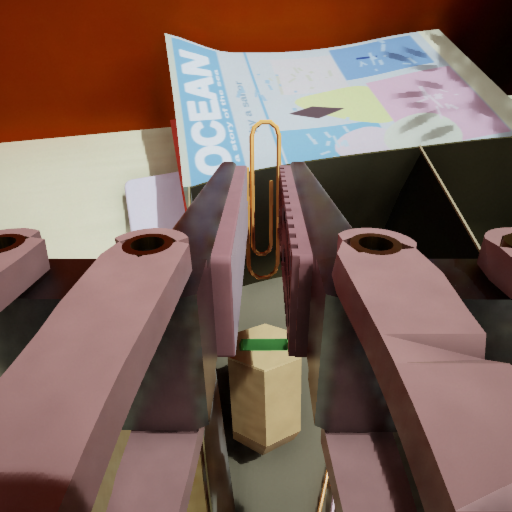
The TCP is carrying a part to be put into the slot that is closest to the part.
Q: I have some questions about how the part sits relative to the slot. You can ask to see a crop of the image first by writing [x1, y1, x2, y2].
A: [80, 150, 360, 430]
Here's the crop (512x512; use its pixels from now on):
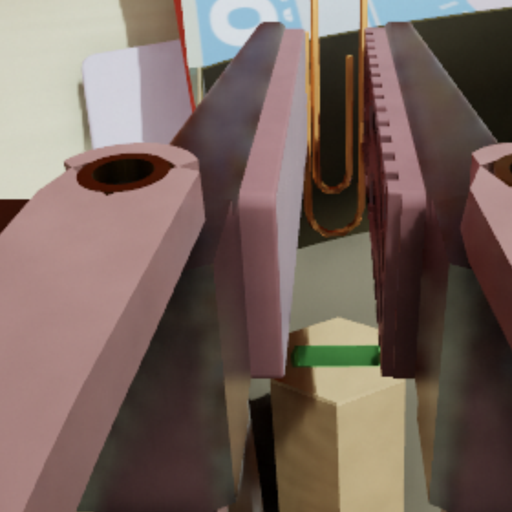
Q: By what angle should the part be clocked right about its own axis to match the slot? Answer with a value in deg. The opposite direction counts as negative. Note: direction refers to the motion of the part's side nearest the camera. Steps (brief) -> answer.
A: Across its leading end, its midline runs from [314, 237] to [355, 234]
Matched to the slot, that would run from [314, 236] to [356, 236]
So it's rolled about 12° right
=> -12
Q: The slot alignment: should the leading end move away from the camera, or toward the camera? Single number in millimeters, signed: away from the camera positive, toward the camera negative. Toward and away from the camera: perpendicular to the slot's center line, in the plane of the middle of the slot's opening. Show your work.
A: Leading end at [335, 236], slot at [337, 355]
Gap along the axis ≈ 22.0 mm
Pushed straight in, it lands at [338, 345]
Its miss has a component of 10.2 px away from the camera
Scale that way ≈ 3.17 px/mm
Offset = 10.2 / 3.17 = 3.2 mm
=> -3.2
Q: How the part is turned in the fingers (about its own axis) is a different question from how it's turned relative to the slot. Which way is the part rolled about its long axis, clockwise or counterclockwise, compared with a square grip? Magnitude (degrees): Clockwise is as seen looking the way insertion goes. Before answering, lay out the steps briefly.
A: Across its leading end, its midline runs from [314, 237] to [355, 234]
Square in the fingers, that would run from [314, 236] to [356, 236]
So it's rolled about 12° counterclockwise
=> 12° counterclockwise
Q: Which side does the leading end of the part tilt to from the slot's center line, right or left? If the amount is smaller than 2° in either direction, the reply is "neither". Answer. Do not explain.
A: neither
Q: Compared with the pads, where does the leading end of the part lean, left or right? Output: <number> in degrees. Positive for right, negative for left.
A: 0
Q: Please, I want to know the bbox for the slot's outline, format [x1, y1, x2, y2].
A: [293, 345, 382, 366]
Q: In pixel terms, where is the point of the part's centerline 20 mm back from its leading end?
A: [334, 122]
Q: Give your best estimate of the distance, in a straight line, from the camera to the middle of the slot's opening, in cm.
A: 12.8 cm
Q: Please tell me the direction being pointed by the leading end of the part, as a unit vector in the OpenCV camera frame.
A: [0.01, 0.94, 0.34]
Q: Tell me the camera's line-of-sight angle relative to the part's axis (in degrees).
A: 66
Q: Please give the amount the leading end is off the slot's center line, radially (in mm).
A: 3.2
